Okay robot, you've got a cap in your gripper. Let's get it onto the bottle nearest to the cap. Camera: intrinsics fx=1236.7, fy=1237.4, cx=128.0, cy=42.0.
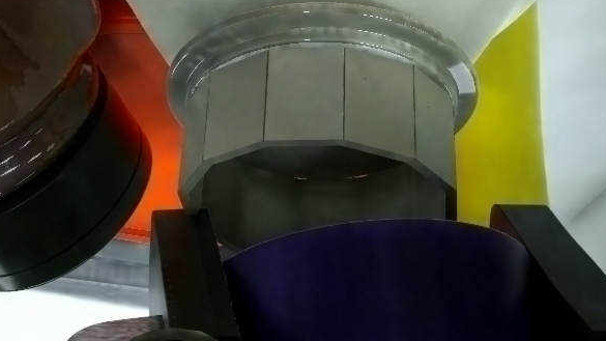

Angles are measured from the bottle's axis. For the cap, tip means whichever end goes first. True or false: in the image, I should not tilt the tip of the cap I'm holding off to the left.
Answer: True
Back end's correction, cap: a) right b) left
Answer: b
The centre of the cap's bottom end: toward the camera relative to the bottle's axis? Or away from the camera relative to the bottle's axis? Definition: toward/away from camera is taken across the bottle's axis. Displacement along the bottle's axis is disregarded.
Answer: Away
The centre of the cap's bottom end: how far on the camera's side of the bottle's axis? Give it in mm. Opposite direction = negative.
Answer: -6
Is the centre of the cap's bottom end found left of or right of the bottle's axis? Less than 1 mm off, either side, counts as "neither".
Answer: Right
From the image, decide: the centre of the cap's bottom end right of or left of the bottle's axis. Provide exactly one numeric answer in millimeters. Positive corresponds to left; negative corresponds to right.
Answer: -6
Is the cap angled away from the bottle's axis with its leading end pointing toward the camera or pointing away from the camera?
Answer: Toward
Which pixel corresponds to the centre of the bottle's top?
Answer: (316, 209)
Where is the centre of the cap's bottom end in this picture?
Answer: (362, 277)
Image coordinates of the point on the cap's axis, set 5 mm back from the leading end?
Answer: (367, 315)
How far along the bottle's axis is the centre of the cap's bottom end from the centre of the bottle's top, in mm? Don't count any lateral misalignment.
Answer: 6 mm
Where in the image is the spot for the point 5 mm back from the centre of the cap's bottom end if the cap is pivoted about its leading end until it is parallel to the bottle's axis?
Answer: (362, 314)
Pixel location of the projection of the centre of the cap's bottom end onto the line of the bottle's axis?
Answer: (315, 254)
